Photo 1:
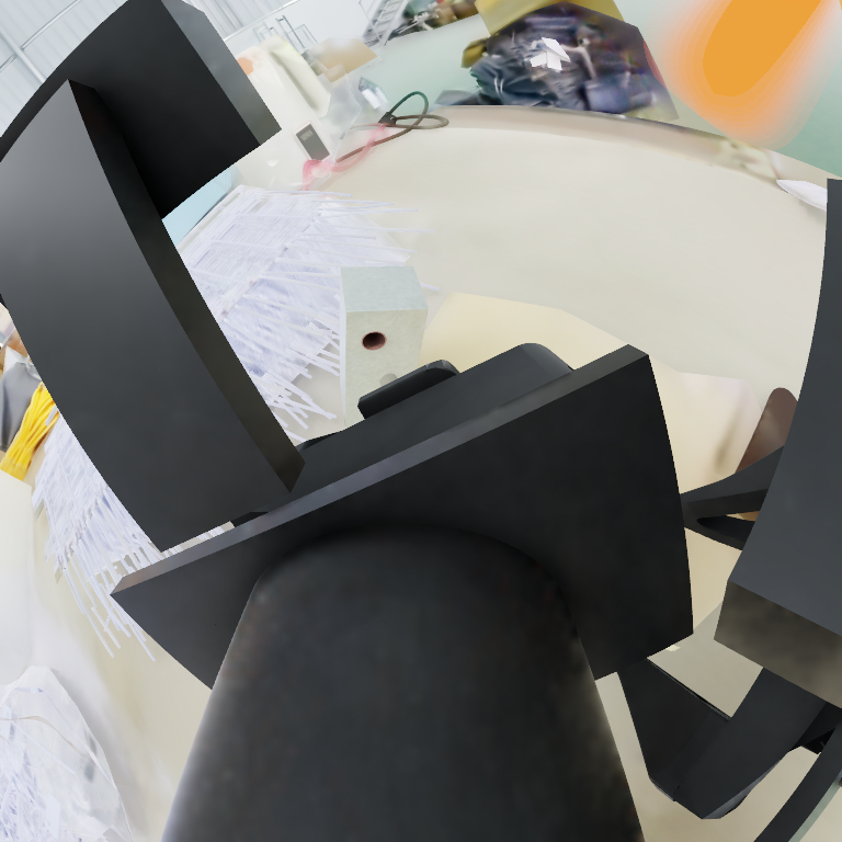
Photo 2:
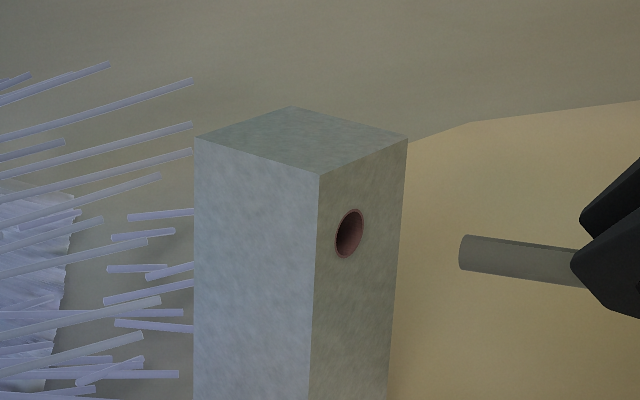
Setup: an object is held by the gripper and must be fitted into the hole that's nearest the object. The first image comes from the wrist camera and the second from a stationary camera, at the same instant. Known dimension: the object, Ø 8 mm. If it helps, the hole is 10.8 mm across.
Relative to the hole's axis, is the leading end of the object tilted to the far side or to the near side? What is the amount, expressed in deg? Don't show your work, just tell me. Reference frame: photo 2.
Near side, 9°
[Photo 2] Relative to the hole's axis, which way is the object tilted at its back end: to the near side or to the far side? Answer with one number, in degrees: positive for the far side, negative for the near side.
9
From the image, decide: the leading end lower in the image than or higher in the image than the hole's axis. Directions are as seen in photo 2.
Higher
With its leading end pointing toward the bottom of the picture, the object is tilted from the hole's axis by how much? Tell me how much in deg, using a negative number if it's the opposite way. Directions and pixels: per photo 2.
9
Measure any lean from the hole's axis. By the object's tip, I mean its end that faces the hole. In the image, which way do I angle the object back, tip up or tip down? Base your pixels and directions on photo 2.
Tip up
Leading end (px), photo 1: [387, 380]
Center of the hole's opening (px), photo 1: [373, 341]
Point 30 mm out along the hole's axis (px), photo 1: [383, 387]
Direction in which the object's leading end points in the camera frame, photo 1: [-0.42, -0.71, 0.57]
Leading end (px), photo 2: [463, 251]
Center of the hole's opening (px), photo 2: [349, 233]
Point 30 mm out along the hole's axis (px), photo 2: [461, 270]
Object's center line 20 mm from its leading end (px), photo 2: [553, 264]
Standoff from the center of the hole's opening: 0.0290 m
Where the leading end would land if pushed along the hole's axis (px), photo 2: [355, 217]
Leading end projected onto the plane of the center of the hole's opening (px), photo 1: [378, 335]
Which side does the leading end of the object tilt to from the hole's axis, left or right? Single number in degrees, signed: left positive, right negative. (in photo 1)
13
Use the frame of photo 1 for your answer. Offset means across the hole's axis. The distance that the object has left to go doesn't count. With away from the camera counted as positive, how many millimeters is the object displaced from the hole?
-3.1 mm
